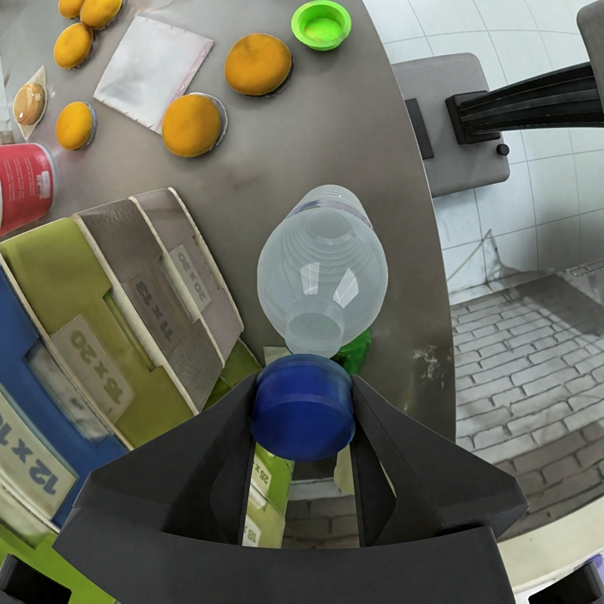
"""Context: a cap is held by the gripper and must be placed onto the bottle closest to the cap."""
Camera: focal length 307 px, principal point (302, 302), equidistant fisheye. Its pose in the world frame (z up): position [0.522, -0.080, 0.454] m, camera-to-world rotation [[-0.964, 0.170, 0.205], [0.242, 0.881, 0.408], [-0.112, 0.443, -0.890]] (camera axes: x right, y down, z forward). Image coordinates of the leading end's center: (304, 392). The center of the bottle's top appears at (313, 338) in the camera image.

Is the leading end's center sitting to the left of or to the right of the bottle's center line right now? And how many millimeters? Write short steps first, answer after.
Leading end at (304, 392), bottle at (313, 338)
Gap along the axis ≈ 32.8 mm
Pushed straight on, it lands at (311, 343)
Its miss has a component of 0.9 px left
Scale that way ≈ 2.23 px/mm
Offset = 0.9 / 2.23 = 0.4 mm
=> 0.4 mm left
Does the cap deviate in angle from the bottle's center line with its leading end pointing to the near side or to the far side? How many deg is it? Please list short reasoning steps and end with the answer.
If it were straight, the cap would be seen about 44° from end-on
It's seen about 43° from end-on
Its tail end leans 44 - 43 = 1° to the near side, so its leading end points to the far side
=> 1° to the far side
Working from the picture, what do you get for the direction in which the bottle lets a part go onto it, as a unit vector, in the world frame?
[0.00, 0.00, -1.00]
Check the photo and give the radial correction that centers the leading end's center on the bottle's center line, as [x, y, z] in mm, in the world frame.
[-1.3, -2.3, 0.0]
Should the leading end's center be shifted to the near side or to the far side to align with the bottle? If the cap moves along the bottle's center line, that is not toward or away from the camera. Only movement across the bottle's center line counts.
near side
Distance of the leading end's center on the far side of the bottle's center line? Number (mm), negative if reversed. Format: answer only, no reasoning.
2.6
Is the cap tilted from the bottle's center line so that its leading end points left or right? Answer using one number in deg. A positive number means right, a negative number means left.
-5
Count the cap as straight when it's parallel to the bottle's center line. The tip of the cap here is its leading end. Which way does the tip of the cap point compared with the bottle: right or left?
Left
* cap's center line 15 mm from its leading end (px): (303, 423)
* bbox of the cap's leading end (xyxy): [256, 353, 352, 424]
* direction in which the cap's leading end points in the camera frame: [0.03, -0.43, 0.90]
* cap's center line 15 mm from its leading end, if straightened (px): (299, 423)
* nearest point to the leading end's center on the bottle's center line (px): (306, 387)
